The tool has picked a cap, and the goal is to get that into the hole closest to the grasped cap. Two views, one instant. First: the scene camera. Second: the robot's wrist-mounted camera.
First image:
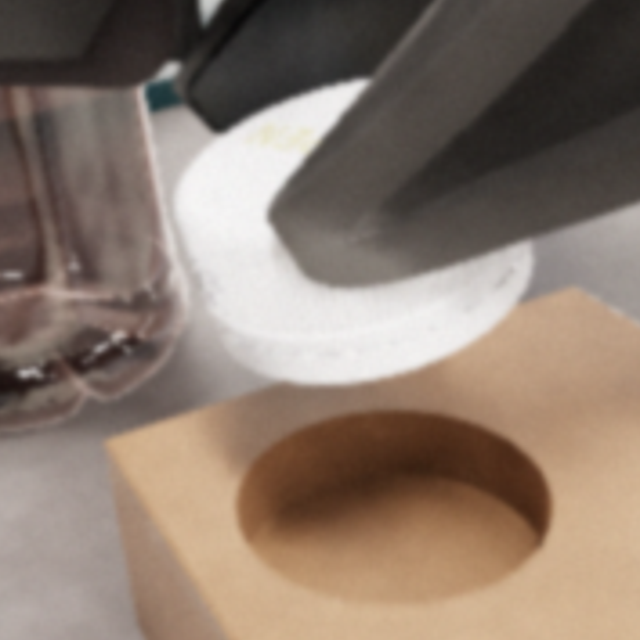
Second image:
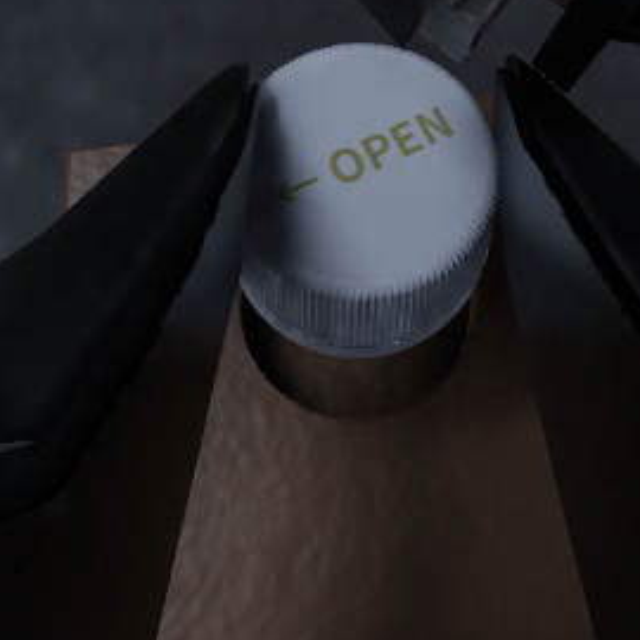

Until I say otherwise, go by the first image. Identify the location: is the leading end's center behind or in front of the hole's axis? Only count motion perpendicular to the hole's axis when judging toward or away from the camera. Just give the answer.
in front
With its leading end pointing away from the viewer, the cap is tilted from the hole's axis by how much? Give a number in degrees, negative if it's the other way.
4.5
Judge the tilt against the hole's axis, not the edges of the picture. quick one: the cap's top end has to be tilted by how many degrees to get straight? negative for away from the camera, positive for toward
-4.5°
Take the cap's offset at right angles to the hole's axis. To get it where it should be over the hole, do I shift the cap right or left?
right
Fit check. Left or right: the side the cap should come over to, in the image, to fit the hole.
Right
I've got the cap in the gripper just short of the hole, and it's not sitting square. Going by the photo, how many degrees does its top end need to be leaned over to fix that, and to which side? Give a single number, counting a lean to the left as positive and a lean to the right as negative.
-10.9°
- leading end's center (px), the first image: [370, 286]
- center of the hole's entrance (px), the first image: [389, 496]
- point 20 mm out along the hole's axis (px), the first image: [381, 332]
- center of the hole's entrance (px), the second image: [358, 280]
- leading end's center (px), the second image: [359, 222]
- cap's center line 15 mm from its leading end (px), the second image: [362, 155]
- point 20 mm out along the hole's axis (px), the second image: [362, 243]
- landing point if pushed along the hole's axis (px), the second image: [354, 272]
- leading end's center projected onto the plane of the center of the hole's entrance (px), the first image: [382, 501]
